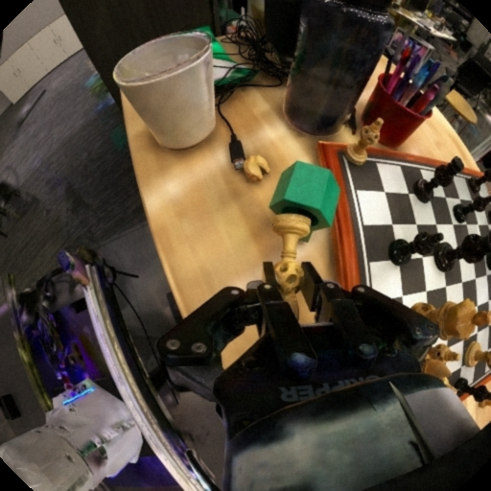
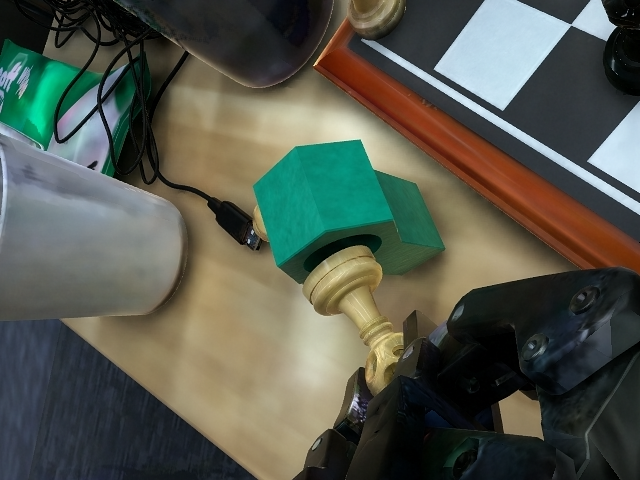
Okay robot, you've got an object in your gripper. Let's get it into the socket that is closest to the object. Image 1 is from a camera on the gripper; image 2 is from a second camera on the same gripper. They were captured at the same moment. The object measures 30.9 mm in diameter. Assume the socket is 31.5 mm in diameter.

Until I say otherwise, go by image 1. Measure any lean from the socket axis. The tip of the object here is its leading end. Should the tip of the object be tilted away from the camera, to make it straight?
Yes
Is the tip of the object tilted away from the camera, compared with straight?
No
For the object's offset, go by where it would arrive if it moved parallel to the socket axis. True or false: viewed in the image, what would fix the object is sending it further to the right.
True
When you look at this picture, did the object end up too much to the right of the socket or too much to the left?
left
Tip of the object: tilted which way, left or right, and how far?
15° to the left
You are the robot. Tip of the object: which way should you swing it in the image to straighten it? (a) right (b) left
a
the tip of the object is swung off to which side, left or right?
left
